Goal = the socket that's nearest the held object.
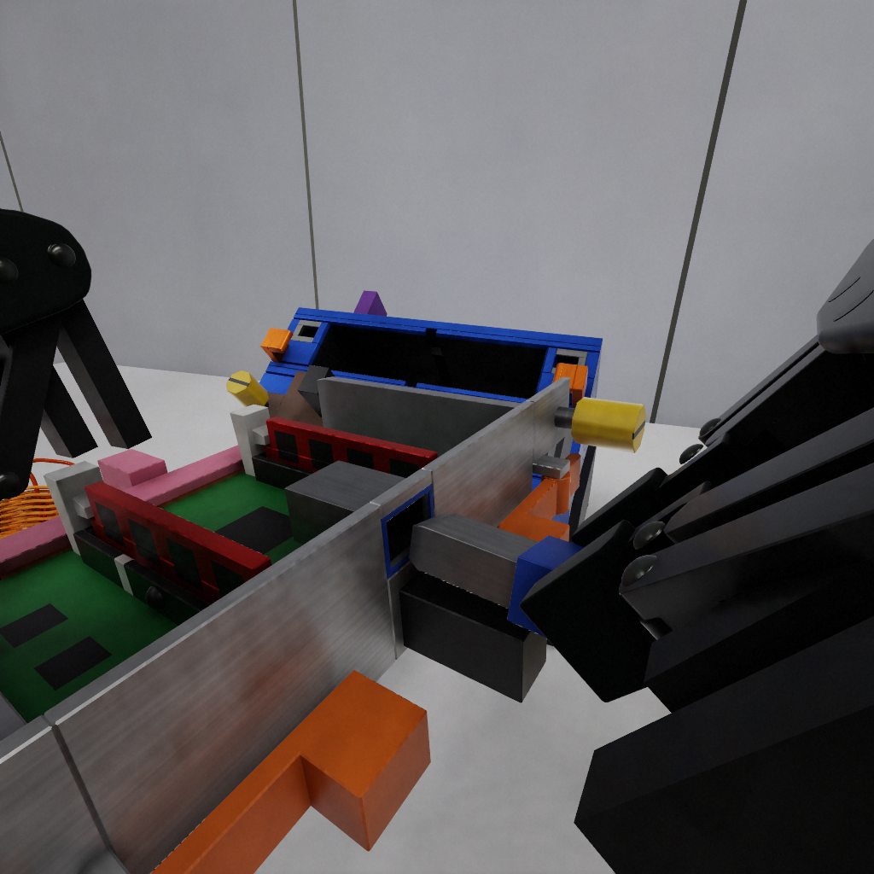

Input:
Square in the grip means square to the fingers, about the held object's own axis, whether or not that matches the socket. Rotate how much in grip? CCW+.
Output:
+14°

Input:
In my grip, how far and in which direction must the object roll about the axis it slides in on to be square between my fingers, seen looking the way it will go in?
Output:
14° counterclockwise

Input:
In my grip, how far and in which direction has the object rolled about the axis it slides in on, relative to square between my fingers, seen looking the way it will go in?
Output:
14° clockwise

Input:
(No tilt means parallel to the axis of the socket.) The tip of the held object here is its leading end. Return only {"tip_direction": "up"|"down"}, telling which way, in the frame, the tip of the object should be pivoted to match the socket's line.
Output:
{"tip_direction": "down"}

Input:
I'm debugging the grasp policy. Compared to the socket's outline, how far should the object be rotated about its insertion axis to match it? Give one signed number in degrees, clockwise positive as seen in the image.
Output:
-14°
